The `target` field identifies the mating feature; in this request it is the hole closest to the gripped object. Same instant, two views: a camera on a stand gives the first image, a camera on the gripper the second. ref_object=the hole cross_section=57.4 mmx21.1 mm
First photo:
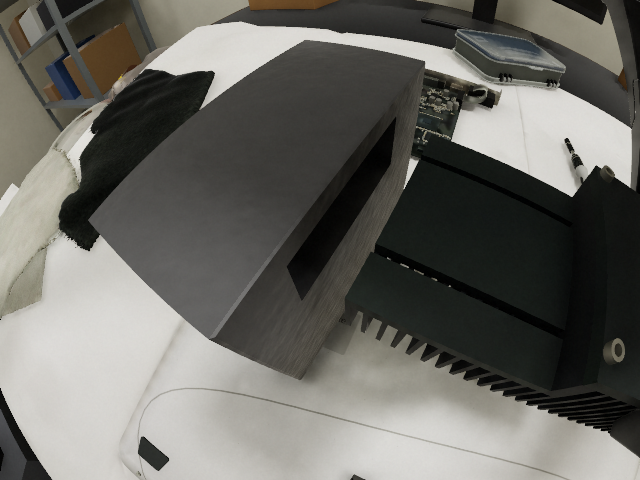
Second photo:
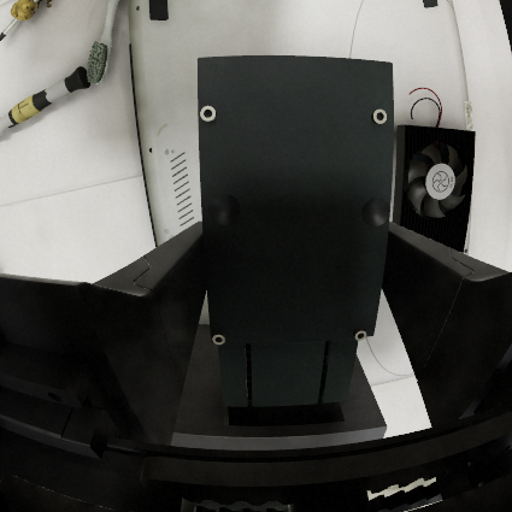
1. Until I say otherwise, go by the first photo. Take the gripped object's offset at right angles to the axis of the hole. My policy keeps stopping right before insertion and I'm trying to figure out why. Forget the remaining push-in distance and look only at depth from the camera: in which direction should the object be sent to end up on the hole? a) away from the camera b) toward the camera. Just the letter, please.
b
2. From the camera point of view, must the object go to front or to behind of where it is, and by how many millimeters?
To front, 1.4 mm
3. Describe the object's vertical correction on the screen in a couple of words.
Move it up
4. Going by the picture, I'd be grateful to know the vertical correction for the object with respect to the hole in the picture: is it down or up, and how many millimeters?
Up, 0.9 mm
